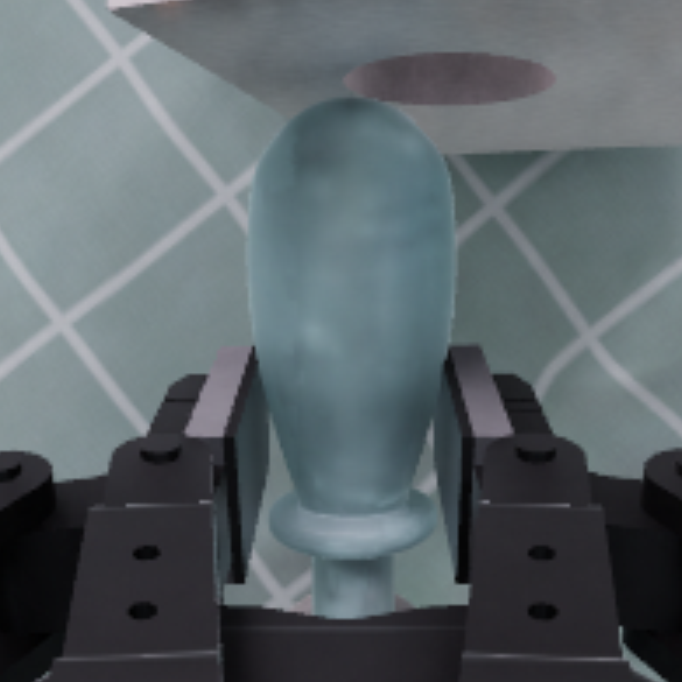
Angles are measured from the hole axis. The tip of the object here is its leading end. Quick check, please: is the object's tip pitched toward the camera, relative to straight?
Yes
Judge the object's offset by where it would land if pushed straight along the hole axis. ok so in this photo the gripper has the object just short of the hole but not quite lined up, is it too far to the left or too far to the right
too far to the left
